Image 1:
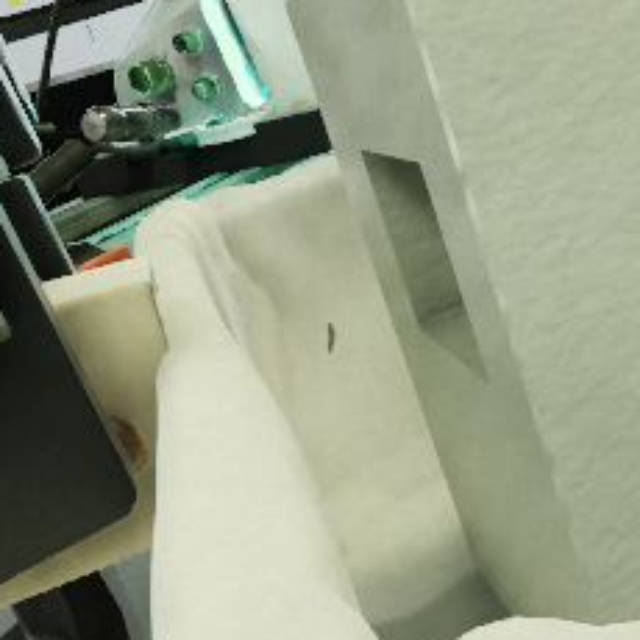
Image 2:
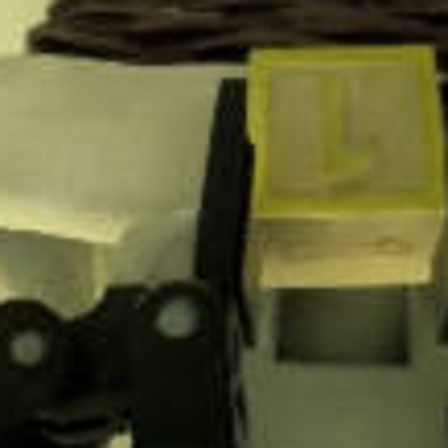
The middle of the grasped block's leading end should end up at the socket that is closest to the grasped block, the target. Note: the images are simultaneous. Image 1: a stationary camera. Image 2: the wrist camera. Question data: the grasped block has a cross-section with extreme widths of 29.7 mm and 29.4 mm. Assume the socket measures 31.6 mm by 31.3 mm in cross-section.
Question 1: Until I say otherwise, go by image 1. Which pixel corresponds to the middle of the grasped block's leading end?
(179, 374)

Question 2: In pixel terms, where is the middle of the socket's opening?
(419, 257)

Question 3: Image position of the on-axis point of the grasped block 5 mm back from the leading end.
(138, 387)

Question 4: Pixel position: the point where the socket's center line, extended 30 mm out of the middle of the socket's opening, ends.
(213, 341)

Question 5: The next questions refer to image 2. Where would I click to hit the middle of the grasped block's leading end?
(342, 210)

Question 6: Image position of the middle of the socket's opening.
(345, 298)

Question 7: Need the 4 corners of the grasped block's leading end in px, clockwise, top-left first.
(262, 141), (416, 138), (430, 284), (259, 289)

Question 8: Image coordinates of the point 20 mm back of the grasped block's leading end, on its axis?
(344, 157)

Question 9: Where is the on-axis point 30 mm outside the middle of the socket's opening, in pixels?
(351, 233)

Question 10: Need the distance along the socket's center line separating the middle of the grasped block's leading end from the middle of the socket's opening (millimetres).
35.1

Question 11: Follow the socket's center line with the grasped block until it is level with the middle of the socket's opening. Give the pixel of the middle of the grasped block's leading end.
(337, 290)

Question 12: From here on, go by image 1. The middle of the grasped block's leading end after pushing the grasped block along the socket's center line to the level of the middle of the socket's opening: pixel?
(427, 271)

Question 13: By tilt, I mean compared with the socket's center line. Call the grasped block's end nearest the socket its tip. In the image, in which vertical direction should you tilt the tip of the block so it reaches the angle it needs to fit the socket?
Up

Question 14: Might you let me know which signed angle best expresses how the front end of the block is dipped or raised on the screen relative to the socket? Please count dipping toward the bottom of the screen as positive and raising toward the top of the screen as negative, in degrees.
+4.9°

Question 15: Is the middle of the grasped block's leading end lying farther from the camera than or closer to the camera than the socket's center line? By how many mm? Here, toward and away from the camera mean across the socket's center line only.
1.3 mm closer

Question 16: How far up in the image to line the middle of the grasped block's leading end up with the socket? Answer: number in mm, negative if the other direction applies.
2.3

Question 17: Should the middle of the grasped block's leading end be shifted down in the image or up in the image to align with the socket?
Up

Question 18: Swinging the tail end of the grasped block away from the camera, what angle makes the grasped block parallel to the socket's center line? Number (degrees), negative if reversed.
1.9

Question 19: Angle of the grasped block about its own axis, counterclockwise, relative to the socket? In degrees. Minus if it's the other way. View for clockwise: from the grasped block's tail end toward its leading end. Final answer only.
4.1

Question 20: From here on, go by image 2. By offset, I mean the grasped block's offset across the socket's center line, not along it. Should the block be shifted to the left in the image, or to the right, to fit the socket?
It should be shifted to the right.

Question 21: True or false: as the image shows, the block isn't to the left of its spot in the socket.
False

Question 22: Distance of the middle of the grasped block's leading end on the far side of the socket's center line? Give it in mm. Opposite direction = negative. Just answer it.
1.8

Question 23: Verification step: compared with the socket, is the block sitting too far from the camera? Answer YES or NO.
YES
